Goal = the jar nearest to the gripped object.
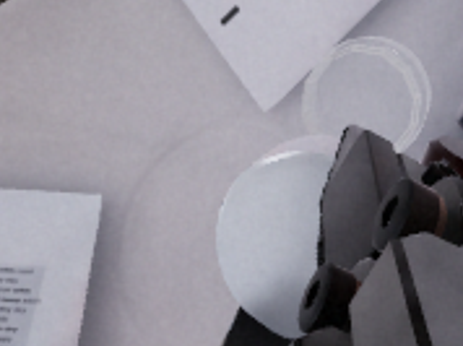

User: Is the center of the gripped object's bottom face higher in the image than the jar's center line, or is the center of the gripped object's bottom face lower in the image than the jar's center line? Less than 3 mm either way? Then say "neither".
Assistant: Lower
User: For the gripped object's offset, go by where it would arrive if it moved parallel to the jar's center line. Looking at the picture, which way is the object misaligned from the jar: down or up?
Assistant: Down
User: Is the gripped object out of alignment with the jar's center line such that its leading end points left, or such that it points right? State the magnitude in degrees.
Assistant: 2° right
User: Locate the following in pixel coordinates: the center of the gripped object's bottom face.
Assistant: [324, 222]
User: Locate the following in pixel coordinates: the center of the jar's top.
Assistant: [358, 105]
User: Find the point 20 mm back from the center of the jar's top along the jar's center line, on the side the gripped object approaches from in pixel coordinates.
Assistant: [343, 118]
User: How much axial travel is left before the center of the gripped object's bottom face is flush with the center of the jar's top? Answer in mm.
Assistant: Hard to tell when looking along the axis: roughly 33 to 50 mm. A side view would settle it.
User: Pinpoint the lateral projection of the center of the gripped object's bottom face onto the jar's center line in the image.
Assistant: [325, 133]
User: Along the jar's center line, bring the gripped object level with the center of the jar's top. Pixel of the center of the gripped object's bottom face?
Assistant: [357, 173]
